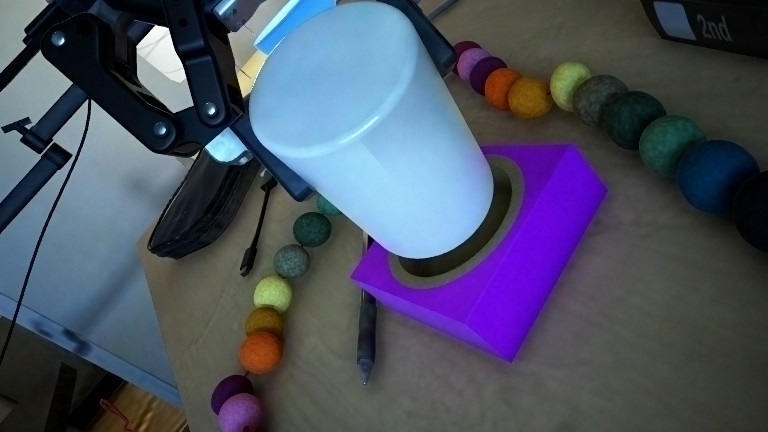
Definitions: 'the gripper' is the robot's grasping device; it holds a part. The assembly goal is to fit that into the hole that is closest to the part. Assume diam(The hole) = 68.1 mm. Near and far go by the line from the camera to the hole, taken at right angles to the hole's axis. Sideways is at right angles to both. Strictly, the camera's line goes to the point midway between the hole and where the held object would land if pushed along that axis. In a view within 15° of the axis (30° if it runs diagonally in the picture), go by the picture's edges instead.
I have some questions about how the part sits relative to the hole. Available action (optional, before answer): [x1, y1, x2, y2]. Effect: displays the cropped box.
[150, 20, 530, 400]
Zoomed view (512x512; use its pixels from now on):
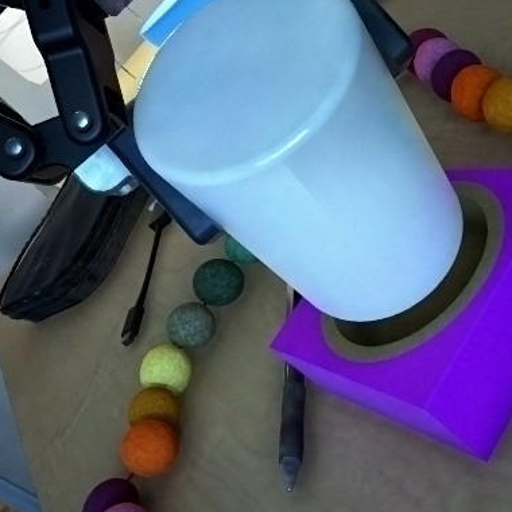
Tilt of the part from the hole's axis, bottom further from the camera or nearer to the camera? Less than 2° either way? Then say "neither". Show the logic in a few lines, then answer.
If it were straight, the part would be seen about 60° from end-on
It's seen about 37° from end-on
Its back end leans 60 - 37 = 23° nearer to the camera, so its bottom points further from the camera
Final answer: Further
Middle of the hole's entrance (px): (405, 266)
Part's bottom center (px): (375, 240)
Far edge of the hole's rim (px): (372, 233)
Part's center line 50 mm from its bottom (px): (313, 161)
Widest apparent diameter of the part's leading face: 179 px
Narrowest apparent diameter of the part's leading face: 144 px
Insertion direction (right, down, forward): [0.65, 0.59, 0.47]
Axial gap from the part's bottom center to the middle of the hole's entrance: 16.2 mm
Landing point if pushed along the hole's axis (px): (403, 267)
